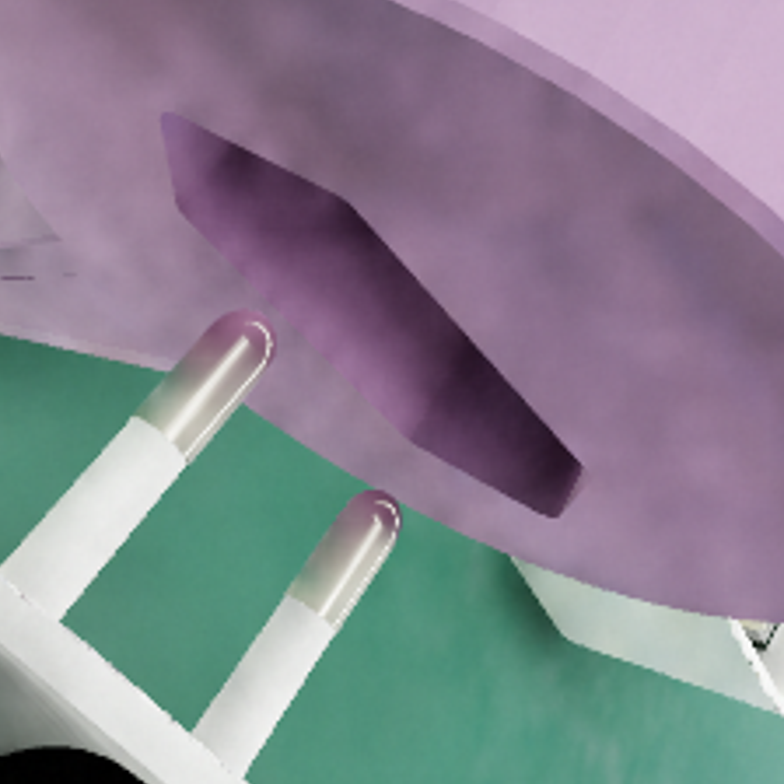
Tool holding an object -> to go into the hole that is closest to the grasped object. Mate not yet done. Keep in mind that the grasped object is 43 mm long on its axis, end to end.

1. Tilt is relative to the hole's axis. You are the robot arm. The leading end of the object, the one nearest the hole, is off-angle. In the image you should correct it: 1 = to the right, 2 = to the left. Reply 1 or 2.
2

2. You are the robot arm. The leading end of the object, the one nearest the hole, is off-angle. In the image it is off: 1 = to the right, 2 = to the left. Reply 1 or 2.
1

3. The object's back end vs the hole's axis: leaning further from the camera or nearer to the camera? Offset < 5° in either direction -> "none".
none

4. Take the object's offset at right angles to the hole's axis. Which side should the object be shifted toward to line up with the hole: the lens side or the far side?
the lens side

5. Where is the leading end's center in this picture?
x=331, y=413

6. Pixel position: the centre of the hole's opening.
x=383, y=342

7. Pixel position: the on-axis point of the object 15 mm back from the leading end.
x=174, y=624

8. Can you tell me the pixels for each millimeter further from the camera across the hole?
6.7

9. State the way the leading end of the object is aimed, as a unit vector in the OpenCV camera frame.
[0.57, -0.71, 0.42]

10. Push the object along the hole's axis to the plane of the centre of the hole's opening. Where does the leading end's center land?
x=350, y=381
